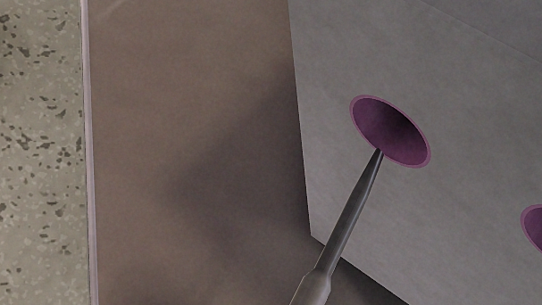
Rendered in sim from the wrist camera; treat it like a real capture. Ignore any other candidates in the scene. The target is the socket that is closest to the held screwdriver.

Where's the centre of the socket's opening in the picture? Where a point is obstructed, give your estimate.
(389, 132)
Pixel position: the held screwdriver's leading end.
(380, 151)
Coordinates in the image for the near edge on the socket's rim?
(403, 114)
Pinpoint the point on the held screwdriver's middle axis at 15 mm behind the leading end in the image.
(332, 250)
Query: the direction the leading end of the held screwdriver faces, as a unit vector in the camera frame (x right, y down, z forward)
[0.41, -0.78, 0.47]
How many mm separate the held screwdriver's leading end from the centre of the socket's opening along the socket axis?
2.1 mm
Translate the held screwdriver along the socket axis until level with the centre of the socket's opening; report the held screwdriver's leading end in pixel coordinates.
(389, 140)
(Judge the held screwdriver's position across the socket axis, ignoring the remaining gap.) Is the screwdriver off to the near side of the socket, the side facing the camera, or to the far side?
far
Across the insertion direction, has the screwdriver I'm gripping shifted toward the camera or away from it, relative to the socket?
It has shifted away from the camera.
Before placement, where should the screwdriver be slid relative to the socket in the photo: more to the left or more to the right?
It should be slid more to the left.
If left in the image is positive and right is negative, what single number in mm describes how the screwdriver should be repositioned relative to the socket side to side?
+0.7 mm
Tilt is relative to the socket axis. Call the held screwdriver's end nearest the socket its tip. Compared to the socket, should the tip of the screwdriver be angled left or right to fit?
Right.
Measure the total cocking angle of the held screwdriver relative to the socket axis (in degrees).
13
